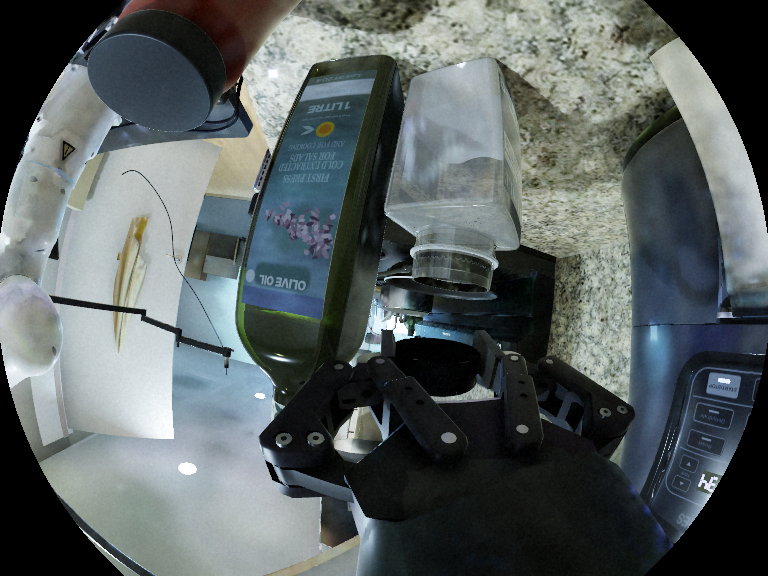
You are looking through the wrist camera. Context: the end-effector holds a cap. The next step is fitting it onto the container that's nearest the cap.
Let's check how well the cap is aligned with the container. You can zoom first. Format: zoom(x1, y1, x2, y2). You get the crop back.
zoom(330, 240, 510, 420)
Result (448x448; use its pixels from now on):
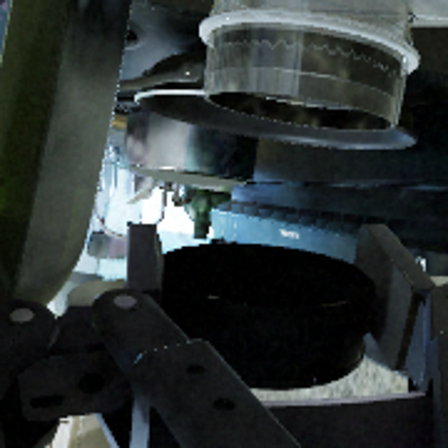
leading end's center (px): [264, 270]
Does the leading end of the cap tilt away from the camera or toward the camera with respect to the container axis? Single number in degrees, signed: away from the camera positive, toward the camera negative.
-11
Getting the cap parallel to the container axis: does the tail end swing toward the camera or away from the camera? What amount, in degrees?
toward, 11 degrees
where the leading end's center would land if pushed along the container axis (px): [289, 112]
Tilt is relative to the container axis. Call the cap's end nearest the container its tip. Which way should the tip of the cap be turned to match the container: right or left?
Right
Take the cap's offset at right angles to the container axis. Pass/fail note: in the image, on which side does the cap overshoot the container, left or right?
Left
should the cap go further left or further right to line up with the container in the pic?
further right
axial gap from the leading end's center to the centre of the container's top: 39 mm
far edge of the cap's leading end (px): [268, 244]
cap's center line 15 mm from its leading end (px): [257, 327]
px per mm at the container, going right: 4.0
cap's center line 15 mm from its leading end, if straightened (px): [253, 330]
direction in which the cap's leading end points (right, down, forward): [0.07, -1.00, -0.07]
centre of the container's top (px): [299, 114]
